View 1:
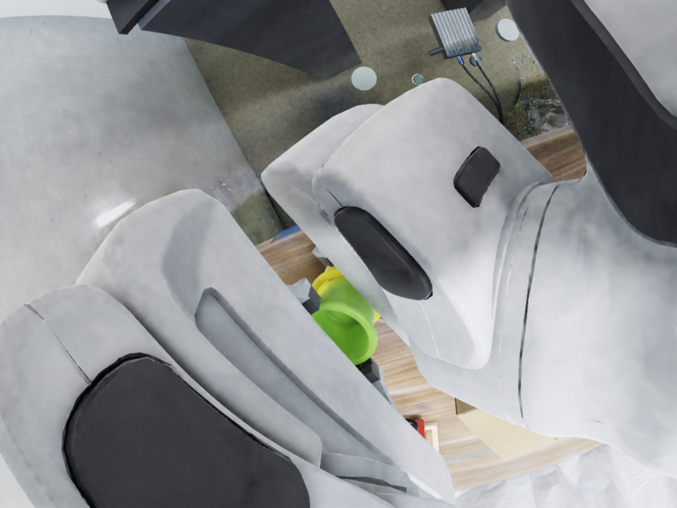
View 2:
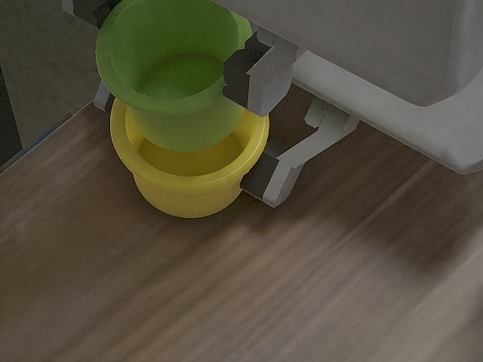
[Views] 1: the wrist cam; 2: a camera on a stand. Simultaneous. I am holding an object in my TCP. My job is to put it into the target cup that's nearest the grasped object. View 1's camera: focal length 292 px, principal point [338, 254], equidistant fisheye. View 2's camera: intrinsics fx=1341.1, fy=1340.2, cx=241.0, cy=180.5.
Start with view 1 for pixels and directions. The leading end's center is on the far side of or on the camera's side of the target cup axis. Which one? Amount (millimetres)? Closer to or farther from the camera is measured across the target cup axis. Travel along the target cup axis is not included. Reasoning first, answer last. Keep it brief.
View 1: leading end at [347, 302], target cup at [347, 302]
View 2: leading end at [188, 102], target cup at [189, 118]
Let g be the gap along the axis, d the offset away from view 1's camera, and s the offset to the right in view 1
s ≈ 0.5 mm
In view 1 it looks -0.3 mm out along the axis: 0.63 g + 0.77 d = -0.3
In view 2 it looks 5.7 mm out along the axis: 0.49 g - 0.86 d + 0.13 s = 5.7
Solving: g = 4.4 mm, d = -4.0 mm
Answer: Camera's side, 4.0 mm
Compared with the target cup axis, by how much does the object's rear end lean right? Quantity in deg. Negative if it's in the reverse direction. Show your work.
Leading end at [347, 302]
30 mm back along its center line: [336, 330]
If it were straight, that would be at [342, 332]
The difference has a component of 5.6 px left
At about 1.65 px/mm, that's 5.6 / 1.65 = 3.4 mm
Its rear end leans asin(3.4 / 30) = 7° that way, so its leading end points right
Answer: -7
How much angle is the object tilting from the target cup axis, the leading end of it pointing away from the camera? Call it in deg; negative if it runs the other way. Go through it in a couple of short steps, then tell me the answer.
If it were straight, the object would be seen about 39° from end-on
It's seen about 38° from end-on
Its rear end leans 39 - 38 = 1° towards the camera, so its leading end points away from the camera
Answer: 1
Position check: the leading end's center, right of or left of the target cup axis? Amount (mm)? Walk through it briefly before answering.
Leading end at [347, 302], target cup at [347, 302]
Gap along the axis ≈ 4.4 mm
Pushed straight in, it lands at [348, 298]
Its miss has a component of 0.7 px right
Scale that way ≈ 1.42 px/mm
Offset = 0.7 / 1.42 = 0.5 mm
Answer: Right, 0.5 mm
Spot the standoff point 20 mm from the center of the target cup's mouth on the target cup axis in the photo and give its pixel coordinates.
[343, 321]
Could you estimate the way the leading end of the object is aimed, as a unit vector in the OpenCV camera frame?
[0.25, -0.44, 0.87]
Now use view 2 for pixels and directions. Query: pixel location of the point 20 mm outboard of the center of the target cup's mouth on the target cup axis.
[188, 89]
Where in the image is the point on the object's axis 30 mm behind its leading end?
[176, 55]
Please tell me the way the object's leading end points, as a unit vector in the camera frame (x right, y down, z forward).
[0.10, 0.46, 0.88]
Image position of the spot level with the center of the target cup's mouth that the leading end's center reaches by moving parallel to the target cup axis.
[188, 108]
